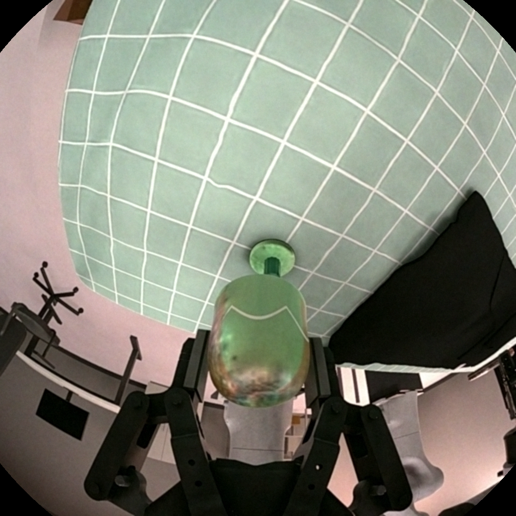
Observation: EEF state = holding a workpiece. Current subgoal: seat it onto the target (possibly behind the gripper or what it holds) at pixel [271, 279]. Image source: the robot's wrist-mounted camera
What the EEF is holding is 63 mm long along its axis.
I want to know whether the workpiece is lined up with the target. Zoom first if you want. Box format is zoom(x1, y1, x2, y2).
zoom(190, 250, 340, 400)
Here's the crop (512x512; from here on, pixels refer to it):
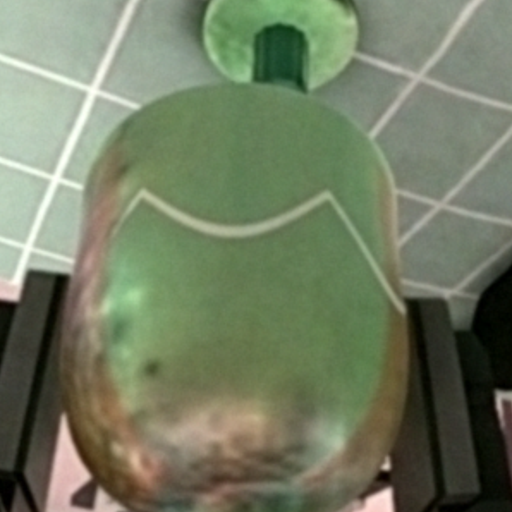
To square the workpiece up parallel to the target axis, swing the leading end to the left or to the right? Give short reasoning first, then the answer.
Leading end at (238, 213)
50 mm back along its center line: (233, 430)
If it were straight, that would be at (220, 462)
The difference has a component of 12.4 px to the right
At about 6.64 px/mm, that's 12.4 / 6.64 = 1.9 mm
Its back end leans asin(1.9 / 50) = 2° that way, so its leading end points to the left
=> right
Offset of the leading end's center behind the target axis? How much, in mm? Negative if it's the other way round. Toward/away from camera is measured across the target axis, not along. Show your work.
Leading end at (238, 213), target at (278, 99)
Gap along the axis ≈ 35.9 mm
Pushed straight on, it lands at (248, 84)
Its miss has a component of 13.8 px toward the viewer
Scale that way ≈ 3.12 px/mm
Offset = 13.8 / 3.12 = 4.4 mm
=> -4.4
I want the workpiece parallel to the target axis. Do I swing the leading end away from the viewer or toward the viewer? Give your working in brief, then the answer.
If it were straight, the workpiece would be seen about 54° from end-on
It's seen about 40° from end-on
Its back end leans 54 - 40 = 14° toward the viewer, so its leading end points away from the viewer
=> toward
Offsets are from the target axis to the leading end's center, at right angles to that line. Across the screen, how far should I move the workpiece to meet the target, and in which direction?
7.1 mm to the right
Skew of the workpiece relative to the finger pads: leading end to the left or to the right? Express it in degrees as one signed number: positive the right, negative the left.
0
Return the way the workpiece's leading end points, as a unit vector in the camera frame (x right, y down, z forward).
[0.02, -0.45, 0.89]
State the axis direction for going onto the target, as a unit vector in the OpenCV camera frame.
[0.06, -0.64, 0.76]
